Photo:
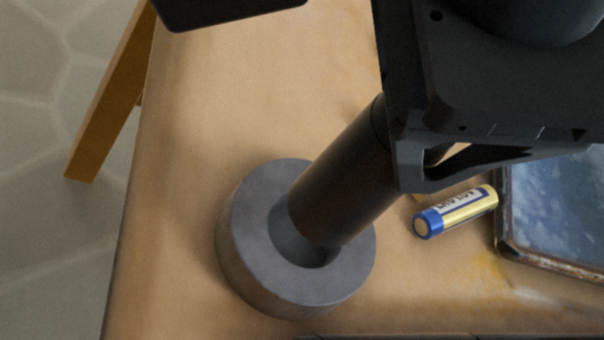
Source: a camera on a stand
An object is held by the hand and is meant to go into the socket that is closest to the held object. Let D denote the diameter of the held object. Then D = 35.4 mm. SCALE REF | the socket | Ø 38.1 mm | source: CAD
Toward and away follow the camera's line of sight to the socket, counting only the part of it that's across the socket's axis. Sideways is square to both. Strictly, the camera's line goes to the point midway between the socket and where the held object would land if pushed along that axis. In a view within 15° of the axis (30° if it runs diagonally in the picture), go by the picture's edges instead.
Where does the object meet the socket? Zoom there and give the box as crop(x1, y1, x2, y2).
crop(210, 90, 440, 320)
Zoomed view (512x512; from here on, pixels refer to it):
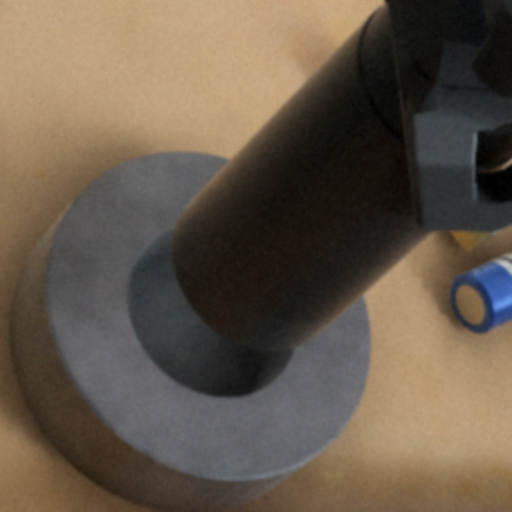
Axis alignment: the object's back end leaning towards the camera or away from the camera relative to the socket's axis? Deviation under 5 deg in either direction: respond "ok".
ok
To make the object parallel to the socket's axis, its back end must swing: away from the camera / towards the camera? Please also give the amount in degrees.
1 deg towards
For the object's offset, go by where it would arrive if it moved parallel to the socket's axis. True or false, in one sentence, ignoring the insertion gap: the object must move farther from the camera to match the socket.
True, it must move farther from the camera.
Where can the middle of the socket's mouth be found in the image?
(213, 309)
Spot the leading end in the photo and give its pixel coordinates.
(255, 267)
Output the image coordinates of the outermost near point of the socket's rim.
(155, 364)
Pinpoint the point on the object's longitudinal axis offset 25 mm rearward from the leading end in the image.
(312, 211)
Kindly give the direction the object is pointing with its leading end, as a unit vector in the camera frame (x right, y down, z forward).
[-0.40, 0.44, 0.80]
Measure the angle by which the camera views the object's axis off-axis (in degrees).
36
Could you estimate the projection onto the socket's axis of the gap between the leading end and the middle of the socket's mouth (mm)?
30.7
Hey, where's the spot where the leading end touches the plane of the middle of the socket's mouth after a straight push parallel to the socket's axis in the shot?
(192, 325)
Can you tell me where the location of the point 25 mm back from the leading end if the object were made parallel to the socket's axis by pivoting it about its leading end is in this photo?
(312, 214)
